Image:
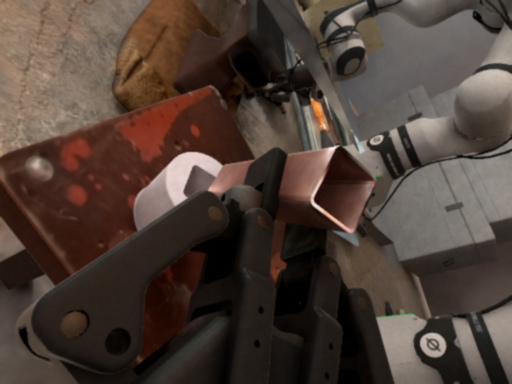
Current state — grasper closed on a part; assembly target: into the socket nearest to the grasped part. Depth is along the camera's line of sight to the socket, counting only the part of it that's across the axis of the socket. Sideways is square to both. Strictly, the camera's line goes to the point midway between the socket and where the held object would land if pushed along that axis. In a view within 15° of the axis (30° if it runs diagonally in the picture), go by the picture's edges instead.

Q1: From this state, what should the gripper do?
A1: Tilt the part's tail end 12° up in the image and 25° away from the camera, pivoting on its leading end. Roll it 3° counterclockwise, as seen from its tail end. Shift the part 10.2 mm up in the image and 8.8 mm toward the camera. Then guide it straight in.
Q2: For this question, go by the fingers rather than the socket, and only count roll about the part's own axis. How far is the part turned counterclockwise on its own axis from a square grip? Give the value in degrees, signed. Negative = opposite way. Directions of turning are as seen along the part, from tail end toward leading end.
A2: -1
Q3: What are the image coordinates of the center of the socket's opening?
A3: (204, 187)
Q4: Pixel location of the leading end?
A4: (229, 188)
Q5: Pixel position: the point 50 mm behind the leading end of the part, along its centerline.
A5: (267, 189)
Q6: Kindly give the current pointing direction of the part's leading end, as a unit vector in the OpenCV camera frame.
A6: [-0.46, -0.01, 0.89]
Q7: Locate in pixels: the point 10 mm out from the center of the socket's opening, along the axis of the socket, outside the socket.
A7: (212, 181)
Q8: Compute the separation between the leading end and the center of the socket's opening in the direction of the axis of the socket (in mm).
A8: 9.0 mm
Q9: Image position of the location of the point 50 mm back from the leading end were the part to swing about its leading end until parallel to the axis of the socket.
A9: (281, 152)
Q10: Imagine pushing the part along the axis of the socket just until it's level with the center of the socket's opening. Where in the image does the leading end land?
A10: (222, 194)
